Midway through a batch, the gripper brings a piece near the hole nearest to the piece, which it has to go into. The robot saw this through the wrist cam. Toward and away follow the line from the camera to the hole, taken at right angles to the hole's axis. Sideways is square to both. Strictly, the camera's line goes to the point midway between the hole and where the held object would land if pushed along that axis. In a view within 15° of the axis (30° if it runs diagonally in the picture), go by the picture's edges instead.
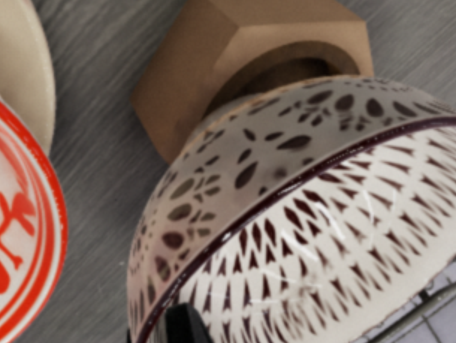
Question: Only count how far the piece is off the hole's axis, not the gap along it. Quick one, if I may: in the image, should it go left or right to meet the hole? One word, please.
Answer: right
